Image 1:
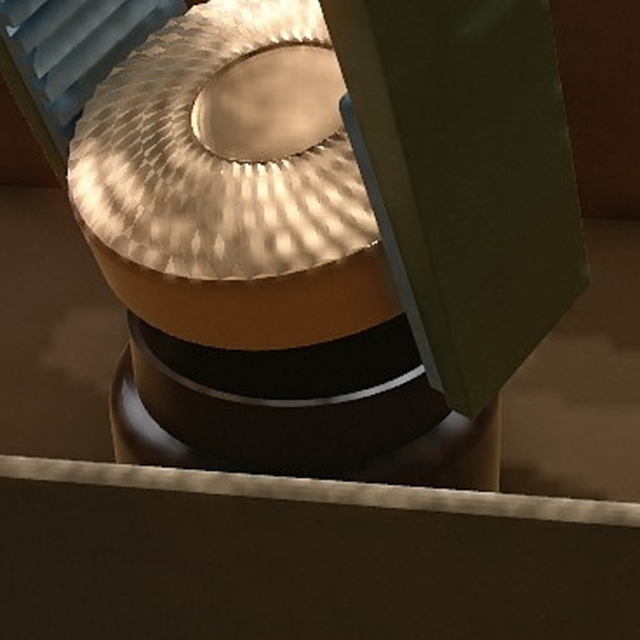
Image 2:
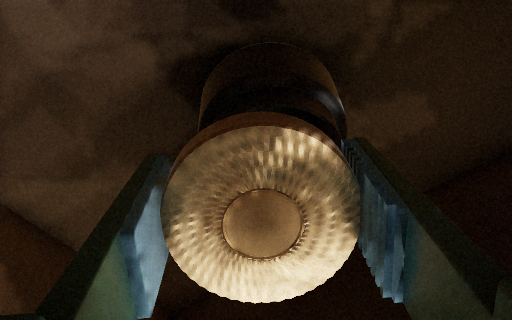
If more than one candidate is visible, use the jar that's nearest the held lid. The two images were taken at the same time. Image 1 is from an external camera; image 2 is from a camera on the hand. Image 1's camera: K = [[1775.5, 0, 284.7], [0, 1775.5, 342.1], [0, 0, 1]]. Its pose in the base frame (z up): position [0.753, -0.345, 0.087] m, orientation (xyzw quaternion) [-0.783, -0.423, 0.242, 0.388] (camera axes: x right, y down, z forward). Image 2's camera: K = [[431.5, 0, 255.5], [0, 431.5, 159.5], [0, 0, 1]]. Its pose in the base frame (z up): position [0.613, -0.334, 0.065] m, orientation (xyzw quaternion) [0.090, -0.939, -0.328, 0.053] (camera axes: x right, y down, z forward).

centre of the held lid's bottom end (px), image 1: (305, 182)
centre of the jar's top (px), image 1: (299, 300)
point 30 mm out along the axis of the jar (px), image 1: (288, 101)
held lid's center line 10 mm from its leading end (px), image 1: (285, 123)
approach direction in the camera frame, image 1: [0.05, 0.81, 0.58]
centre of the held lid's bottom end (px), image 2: (260, 201)
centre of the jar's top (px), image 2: (275, 162)
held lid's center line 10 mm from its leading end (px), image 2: (262, 218)
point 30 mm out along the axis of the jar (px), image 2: (283, 229)
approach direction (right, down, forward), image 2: [-0.04, -0.63, 0.78]
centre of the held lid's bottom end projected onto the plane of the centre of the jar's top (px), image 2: (257, 154)
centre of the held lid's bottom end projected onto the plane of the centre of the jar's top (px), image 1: (313, 330)

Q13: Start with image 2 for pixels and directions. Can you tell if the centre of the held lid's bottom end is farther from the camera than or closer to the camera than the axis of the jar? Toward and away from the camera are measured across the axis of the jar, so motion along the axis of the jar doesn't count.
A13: closer

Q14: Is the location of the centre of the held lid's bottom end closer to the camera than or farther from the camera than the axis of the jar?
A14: closer

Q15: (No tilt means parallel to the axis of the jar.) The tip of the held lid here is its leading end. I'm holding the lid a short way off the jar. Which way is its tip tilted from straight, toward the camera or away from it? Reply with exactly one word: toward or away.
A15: away

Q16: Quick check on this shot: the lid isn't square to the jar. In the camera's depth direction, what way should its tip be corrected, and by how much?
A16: Toward the camera, 17°

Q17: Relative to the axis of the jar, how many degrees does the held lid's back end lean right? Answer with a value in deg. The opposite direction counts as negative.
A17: 1

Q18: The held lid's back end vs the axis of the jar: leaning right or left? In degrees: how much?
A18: 1° right
